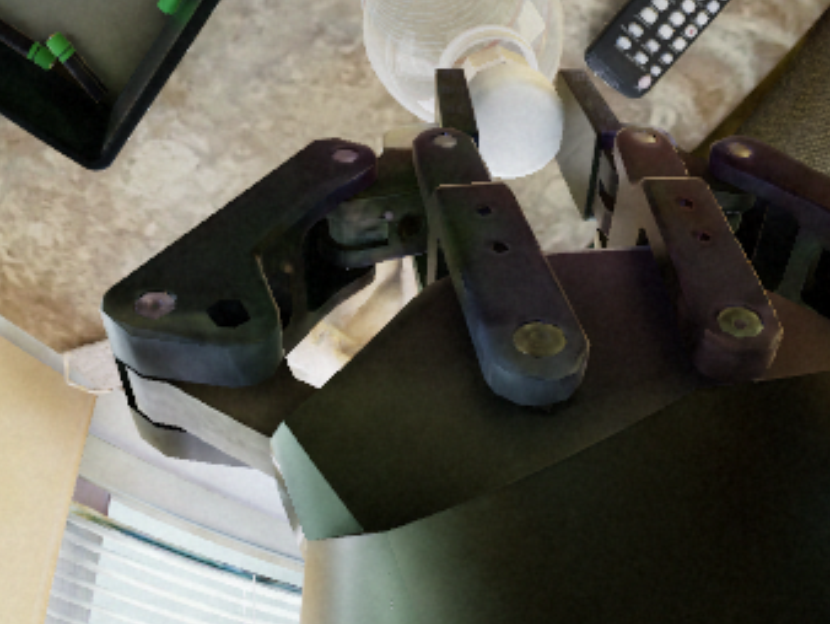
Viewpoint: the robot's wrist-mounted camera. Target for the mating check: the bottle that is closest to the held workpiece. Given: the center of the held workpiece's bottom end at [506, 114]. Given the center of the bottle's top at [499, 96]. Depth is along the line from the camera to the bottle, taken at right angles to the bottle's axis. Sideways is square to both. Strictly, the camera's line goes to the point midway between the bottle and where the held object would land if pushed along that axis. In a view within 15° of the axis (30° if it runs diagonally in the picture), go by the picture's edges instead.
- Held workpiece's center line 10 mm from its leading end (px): [513, 129]
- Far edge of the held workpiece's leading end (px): [528, 156]
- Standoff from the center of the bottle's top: 5.8 mm
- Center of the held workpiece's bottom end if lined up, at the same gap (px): [504, 106]
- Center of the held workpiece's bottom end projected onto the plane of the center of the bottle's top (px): [501, 103]
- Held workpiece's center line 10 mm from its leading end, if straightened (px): [516, 133]
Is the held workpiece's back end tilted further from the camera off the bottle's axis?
No
